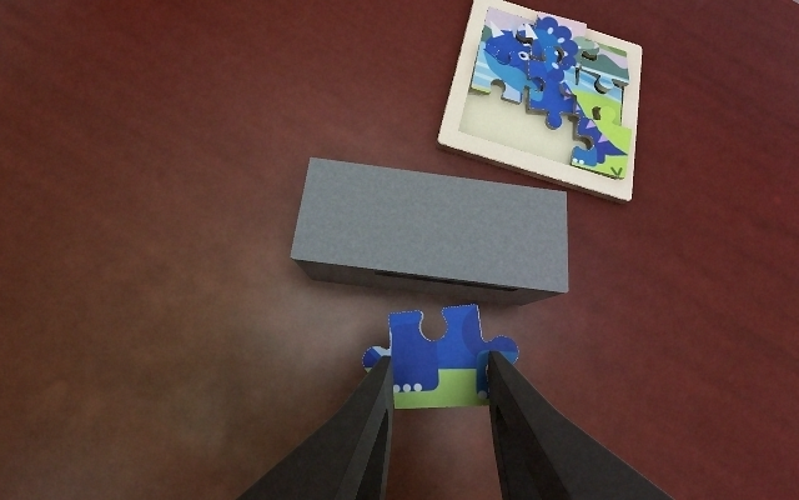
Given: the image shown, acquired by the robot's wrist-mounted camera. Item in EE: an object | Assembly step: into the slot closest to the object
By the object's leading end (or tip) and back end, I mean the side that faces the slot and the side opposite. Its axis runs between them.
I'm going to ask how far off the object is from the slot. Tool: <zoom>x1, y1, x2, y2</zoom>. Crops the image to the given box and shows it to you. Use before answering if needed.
<zoom>200, 120, 580, 500</zoom>
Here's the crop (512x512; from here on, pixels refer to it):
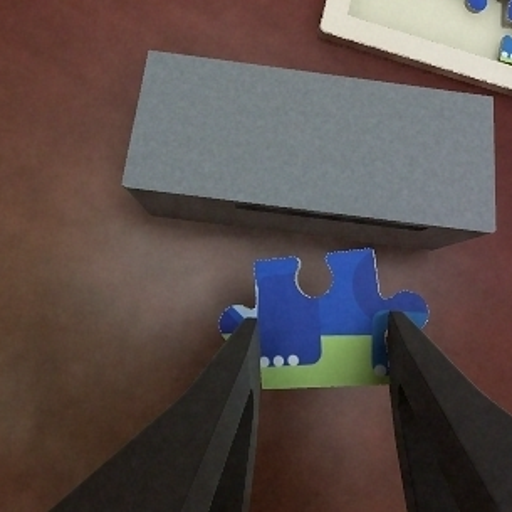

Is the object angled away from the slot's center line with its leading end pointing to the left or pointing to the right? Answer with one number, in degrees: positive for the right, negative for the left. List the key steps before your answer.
Leading end at (312, 255)
20 mm back along its center line: (321, 342)
If it were straight, that would be at (305, 342)
The difference has a component of 15.9 px to the right
At about 4.36 px/mm, that's 15.9 / 4.36 = 3.6 mm
Its back end leans asin(3.6 / 20) = 10° that way, so its leading end points to the left
Answer: -10

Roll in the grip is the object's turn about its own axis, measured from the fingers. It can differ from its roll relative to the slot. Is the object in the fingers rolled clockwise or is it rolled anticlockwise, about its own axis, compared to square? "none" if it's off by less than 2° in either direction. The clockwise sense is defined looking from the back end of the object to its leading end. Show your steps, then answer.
Across its leading end, its midline runs from (255, 261) to (373, 248)
Square in the fingers, that would run from (252, 260) to (373, 250)
So it's rolled about 12° anticlockwise
Answer: Anticlockwise

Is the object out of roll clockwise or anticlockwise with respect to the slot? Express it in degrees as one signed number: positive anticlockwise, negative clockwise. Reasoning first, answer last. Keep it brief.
Across its leading end, its midline runs from (255, 261) to (373, 248)
Matched to the slot, that would run from (252, 259) to (371, 251)
So it's rolled about 21° anticlockwise
Answer: +21

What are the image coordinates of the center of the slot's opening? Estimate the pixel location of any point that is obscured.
(330, 217)

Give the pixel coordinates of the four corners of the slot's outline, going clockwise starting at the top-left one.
(235, 203), (429, 227), (420, 231), (235, 208)

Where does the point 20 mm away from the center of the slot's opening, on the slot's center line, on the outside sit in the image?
(325, 292)

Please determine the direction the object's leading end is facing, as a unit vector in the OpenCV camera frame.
[-0.07, -0.95, 0.29]

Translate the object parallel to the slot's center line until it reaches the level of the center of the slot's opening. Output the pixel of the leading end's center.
(316, 205)
